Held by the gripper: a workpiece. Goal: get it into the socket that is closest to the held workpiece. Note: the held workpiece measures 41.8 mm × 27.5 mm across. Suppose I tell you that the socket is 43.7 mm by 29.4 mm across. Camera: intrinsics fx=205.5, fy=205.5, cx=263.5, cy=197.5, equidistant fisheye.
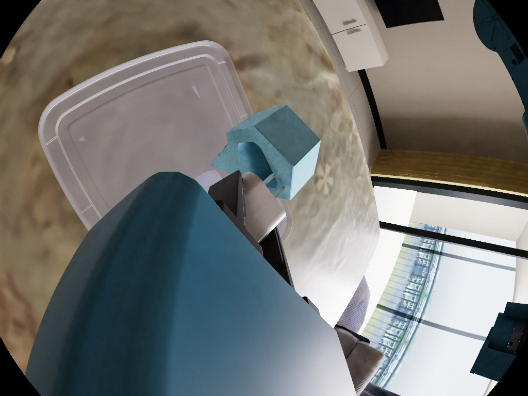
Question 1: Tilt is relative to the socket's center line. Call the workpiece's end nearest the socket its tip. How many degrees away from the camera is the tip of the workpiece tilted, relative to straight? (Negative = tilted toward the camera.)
-11°
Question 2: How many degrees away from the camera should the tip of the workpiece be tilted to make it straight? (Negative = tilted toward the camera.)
11°
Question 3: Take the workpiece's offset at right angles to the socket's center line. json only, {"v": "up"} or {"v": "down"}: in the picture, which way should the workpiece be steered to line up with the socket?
{"v": "up"}
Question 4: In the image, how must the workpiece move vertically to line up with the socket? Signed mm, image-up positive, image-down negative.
+19.8 mm
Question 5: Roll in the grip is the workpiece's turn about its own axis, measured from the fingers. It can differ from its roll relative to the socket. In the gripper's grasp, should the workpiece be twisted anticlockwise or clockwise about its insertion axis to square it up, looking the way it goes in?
Clockwise
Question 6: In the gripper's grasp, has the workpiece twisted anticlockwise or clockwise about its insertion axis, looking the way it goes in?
Anticlockwise
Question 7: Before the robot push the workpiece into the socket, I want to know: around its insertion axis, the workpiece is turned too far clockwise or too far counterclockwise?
Too far counterclockwise
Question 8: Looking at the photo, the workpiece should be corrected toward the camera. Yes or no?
No
